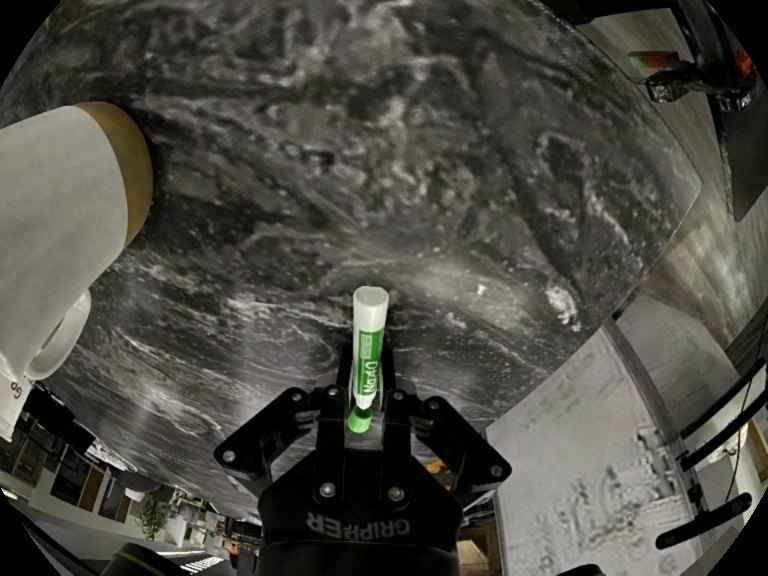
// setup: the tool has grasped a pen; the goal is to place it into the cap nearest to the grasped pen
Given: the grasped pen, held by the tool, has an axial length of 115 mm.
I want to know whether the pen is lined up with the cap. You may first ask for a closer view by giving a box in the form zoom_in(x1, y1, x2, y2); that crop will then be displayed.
zoom_in(310, 360, 410, 460)
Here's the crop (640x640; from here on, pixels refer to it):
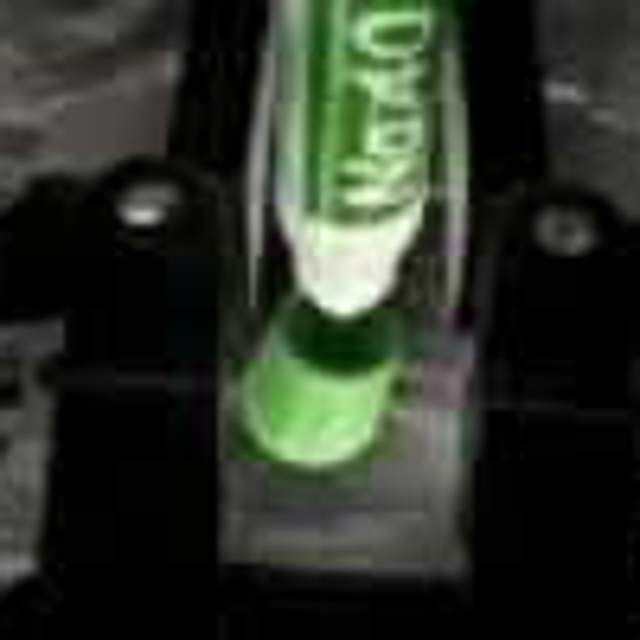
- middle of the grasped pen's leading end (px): [341, 321]
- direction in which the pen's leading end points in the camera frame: [-0.09, 0.80, 0.60]
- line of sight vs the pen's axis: 29°
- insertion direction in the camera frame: [-0.24, 0.77, 0.59]
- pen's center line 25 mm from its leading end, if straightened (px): [381, 218]
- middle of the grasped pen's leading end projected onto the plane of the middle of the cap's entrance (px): [340, 322]
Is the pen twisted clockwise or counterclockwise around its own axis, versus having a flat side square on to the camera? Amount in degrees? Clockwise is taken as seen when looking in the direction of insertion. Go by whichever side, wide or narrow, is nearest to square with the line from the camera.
Unclear from this view: probably between 13° clockwise and 18° counterclockwise. A closer look or another angle would help.
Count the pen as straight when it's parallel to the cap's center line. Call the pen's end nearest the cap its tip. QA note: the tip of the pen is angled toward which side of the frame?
Right
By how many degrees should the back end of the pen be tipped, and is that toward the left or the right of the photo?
8°, toward the right.
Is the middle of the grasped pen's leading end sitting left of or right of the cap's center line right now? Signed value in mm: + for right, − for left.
-0.2
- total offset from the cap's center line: 0.5 mm
